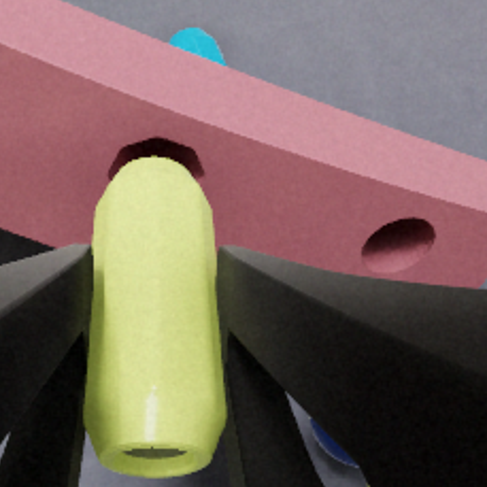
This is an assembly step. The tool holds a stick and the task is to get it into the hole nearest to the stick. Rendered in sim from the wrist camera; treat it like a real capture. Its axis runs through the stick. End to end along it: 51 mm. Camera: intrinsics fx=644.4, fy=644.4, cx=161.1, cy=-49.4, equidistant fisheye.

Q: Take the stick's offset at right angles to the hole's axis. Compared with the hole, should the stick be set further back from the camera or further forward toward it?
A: Further back

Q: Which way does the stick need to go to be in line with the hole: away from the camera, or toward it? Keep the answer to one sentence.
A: It needs to go away from the camera.

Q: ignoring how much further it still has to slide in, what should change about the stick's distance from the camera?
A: make it farther

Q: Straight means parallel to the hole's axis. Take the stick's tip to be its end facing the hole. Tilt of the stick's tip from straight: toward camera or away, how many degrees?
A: Toward, 4.7°

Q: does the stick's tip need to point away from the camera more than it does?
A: yes
